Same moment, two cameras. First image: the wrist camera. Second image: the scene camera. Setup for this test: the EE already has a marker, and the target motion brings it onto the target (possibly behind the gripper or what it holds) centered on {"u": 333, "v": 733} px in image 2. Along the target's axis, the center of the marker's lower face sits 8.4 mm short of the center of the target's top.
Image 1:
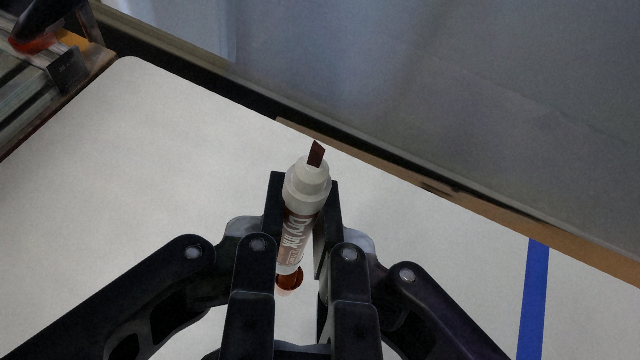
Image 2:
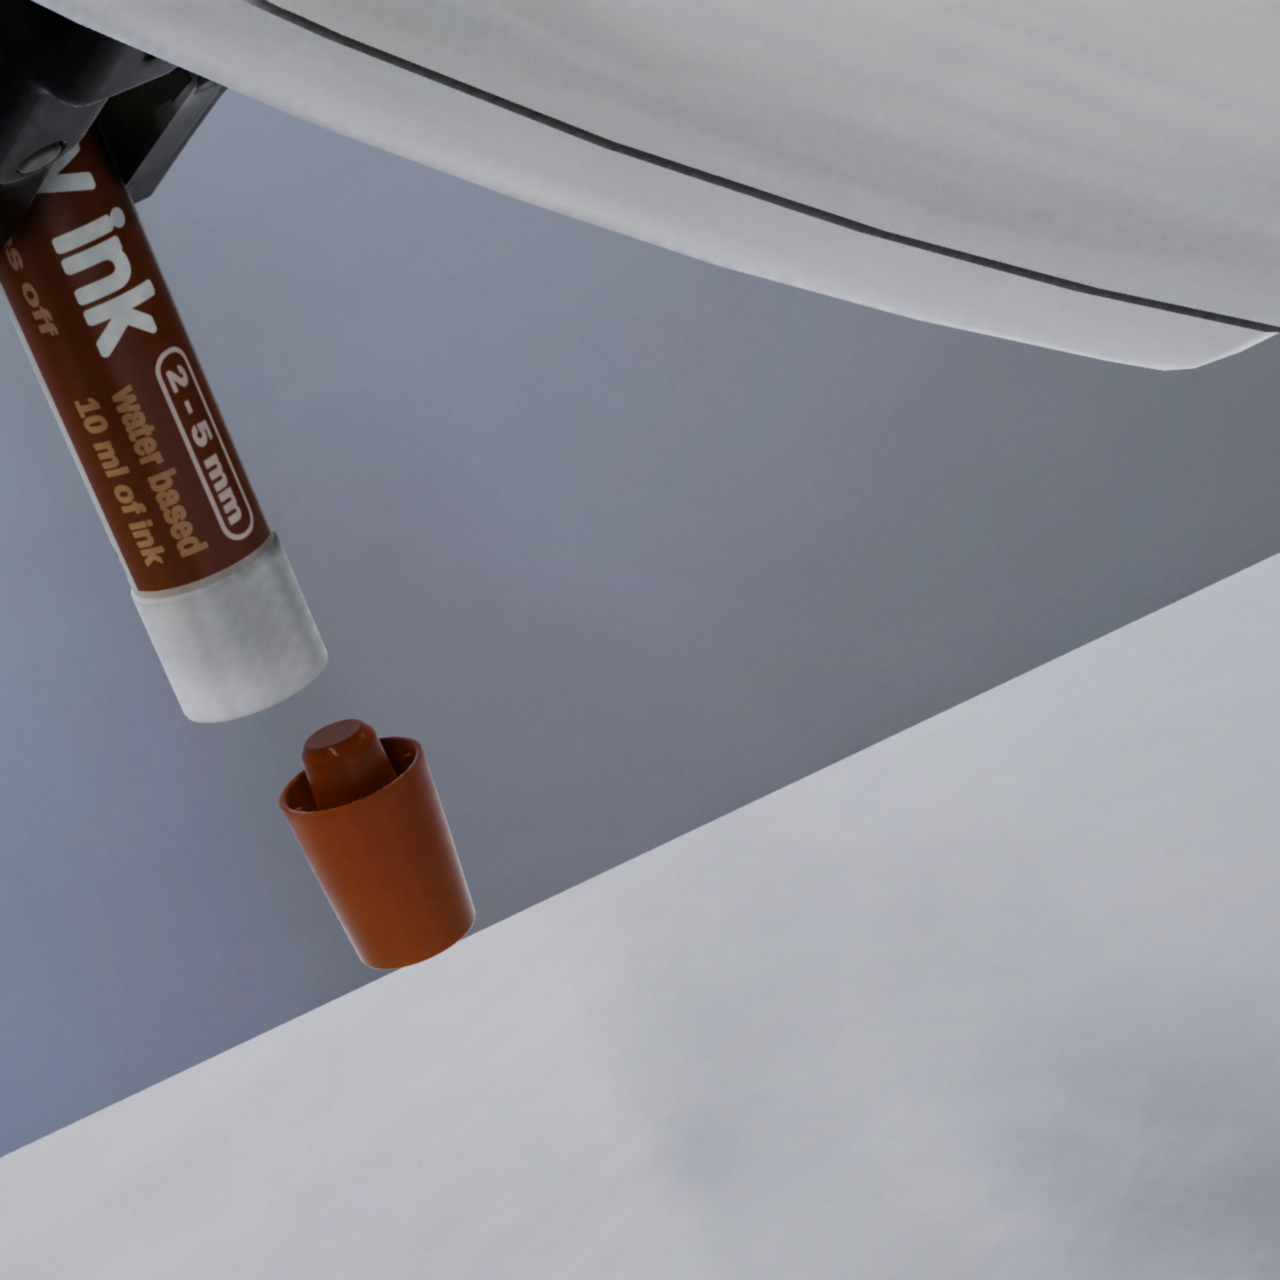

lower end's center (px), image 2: (256, 684)
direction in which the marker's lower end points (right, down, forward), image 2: [0.32, 0.87, 0.37]
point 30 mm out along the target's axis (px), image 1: (296, 255)
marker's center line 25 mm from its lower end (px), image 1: (289, 244)
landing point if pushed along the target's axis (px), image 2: (283, 746)
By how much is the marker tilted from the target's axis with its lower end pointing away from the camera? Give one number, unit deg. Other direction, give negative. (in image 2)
1
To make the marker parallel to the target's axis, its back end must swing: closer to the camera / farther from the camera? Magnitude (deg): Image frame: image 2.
1° farther
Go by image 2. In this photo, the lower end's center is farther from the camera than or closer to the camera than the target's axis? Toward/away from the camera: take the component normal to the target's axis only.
farther
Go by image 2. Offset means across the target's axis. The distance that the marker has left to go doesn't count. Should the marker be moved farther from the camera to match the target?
No
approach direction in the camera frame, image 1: [-0.18, 0.50, 0.85]
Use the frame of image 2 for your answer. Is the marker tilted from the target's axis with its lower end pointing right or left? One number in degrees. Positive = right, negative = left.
0
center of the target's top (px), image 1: (289, 272)
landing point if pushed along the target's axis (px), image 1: (282, 263)
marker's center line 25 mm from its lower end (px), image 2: (173, 493)
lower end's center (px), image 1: (284, 259)
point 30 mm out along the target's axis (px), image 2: (236, 504)
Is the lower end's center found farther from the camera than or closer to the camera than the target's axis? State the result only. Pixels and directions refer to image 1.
farther
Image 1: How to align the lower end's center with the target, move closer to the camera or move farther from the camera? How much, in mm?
3.5 mm closer
